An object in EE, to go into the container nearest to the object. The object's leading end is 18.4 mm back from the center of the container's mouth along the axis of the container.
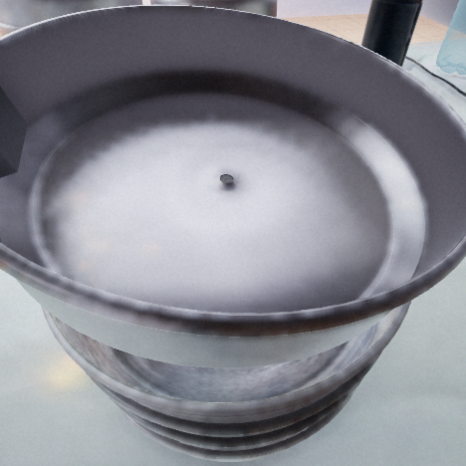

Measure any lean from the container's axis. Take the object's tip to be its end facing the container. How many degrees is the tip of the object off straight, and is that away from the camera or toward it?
3°, away from the camera
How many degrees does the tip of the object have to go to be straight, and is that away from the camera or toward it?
3°, toward the camera
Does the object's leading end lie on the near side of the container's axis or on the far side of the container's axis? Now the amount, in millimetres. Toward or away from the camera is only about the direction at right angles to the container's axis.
0.4 mm to the near side
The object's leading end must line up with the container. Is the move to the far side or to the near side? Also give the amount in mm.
0.4 mm to the far side
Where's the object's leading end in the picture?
(226, 182)
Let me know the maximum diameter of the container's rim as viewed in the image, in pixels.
368
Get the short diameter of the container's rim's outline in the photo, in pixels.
274
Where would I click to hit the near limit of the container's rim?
(241, 403)
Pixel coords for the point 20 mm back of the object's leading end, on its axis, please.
(230, 140)
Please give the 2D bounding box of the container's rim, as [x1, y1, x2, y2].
[43, 126, 411, 401]
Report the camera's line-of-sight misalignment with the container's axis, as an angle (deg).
46
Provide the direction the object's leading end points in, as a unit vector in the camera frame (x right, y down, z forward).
[-0.14, 0.68, 0.72]
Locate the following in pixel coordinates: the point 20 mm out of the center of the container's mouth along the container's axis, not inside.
(231, 178)
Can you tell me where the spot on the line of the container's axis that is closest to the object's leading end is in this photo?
(231, 181)
